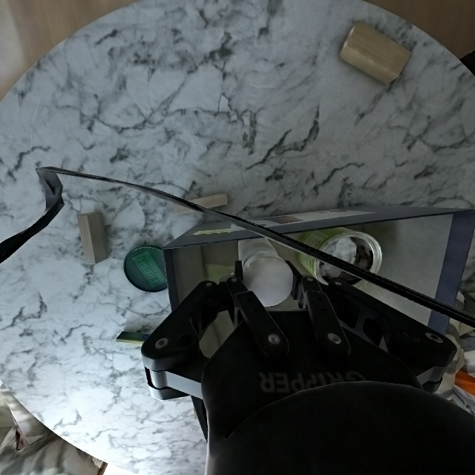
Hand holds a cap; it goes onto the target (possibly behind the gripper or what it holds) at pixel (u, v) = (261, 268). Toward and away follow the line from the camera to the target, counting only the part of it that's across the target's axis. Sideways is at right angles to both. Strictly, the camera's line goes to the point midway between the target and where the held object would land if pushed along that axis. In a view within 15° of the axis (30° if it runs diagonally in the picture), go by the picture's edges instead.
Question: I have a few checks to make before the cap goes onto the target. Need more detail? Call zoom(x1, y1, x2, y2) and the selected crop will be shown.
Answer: zoom(210, 220, 310, 320)
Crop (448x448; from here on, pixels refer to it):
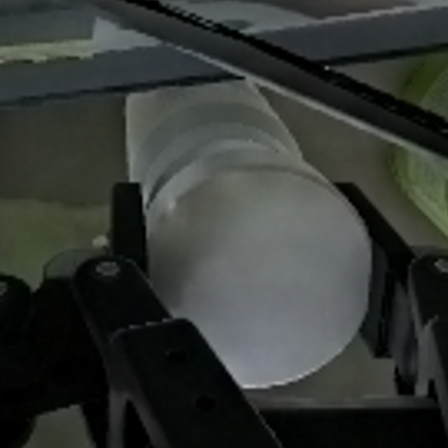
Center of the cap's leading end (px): (245, 253)
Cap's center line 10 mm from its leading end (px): (255, 273)
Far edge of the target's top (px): (256, 291)
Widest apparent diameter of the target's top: 173 px
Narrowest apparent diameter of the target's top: 153 px
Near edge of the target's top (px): (202, 143)
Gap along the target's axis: 17 mm

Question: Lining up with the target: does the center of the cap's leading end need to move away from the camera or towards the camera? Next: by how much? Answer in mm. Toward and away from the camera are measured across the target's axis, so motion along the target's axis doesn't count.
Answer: 0 mm

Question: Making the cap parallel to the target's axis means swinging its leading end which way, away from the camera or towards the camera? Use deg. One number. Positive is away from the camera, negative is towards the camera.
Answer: -5
